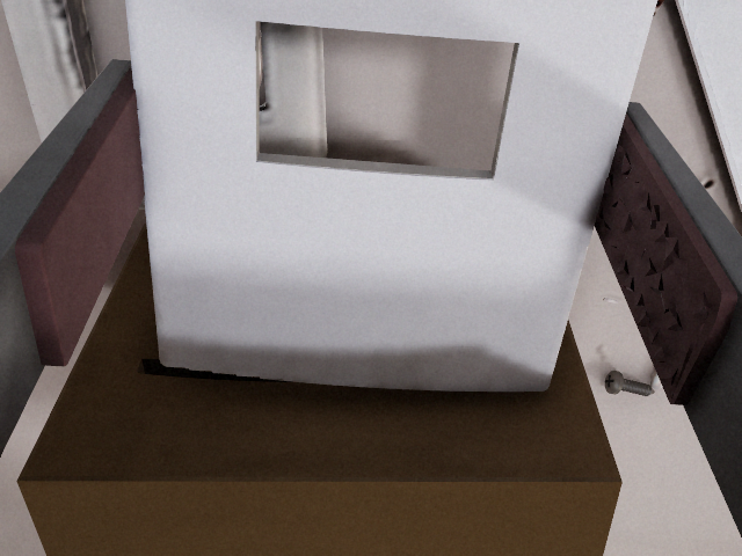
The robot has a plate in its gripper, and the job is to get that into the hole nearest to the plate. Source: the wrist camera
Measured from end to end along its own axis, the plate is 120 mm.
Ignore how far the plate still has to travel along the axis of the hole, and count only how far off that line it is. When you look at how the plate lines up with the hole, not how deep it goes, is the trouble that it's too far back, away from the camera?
No
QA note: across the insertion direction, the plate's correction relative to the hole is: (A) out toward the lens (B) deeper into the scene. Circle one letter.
B
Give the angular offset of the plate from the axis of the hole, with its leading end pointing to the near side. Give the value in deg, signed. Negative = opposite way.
0
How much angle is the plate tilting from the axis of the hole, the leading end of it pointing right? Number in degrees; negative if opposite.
-5
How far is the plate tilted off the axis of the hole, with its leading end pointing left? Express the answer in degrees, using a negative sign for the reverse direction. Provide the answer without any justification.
5
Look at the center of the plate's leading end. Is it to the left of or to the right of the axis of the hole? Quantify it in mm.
6 mm right
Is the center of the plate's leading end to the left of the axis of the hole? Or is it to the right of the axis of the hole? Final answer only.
right
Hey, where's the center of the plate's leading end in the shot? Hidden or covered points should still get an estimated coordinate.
(355, 378)
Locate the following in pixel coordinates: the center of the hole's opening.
(325, 370)
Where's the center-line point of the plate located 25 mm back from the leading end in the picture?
(365, 277)
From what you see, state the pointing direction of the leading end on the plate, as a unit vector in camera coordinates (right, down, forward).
[-0.08, 0.83, 0.56]
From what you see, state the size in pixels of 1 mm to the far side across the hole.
3.1
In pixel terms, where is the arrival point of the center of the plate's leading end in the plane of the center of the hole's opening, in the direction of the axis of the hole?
(356, 391)
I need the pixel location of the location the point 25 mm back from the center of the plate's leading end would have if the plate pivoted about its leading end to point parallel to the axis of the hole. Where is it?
(353, 278)
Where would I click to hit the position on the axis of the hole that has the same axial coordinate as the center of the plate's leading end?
(324, 357)
